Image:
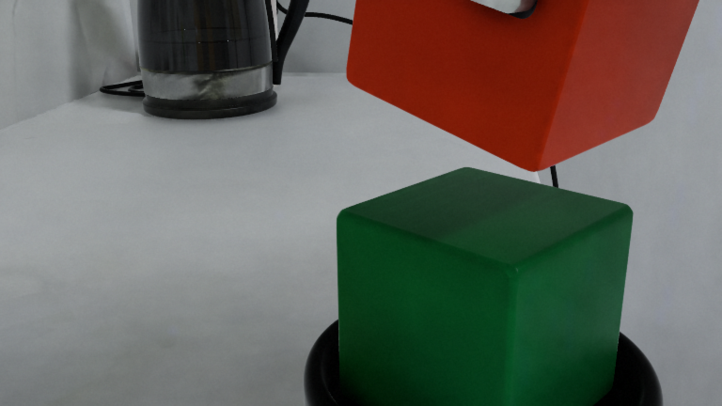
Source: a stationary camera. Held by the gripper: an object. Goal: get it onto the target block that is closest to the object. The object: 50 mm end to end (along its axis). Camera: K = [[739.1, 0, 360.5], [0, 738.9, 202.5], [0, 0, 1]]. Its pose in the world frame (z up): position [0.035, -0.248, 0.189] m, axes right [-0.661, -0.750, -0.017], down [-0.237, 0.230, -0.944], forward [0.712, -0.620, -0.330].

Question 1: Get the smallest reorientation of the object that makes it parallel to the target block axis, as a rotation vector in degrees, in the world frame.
[0, 14, 0]
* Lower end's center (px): (501, 102)
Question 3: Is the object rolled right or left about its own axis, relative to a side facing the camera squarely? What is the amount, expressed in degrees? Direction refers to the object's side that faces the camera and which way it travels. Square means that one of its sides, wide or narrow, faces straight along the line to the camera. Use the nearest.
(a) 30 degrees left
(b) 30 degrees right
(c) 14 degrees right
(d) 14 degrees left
a
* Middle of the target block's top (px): (485, 206)
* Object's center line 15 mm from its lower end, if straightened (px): (504, 32)
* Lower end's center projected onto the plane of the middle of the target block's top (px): (496, 209)
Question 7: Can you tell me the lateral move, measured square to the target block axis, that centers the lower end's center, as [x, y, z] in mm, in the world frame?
[3.2, 0.2, 0.0]
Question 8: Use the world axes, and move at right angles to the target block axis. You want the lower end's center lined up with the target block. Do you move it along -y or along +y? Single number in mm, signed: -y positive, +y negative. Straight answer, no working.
-0.2
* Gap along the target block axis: 24.6 mm
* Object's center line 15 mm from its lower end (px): (518, 35)
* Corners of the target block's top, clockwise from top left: (332, 209), (465, 164), (637, 204), (514, 269)
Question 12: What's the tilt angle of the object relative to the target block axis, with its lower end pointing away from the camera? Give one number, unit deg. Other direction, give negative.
8
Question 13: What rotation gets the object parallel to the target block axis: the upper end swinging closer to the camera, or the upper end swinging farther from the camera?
Farther
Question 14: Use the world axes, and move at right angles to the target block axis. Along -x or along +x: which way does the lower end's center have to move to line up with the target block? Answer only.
+x
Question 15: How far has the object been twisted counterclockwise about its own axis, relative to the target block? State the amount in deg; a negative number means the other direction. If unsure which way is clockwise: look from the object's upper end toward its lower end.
1
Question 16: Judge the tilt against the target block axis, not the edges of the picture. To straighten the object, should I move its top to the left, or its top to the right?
Top to the left
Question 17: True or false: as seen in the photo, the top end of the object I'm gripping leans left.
False
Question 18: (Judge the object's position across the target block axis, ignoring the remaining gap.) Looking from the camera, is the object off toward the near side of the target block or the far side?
Near side
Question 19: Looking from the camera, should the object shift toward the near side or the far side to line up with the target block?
Far side
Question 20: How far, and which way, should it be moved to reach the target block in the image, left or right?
2.6 mm left
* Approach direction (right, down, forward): [0.02, 0.94, 0.33]
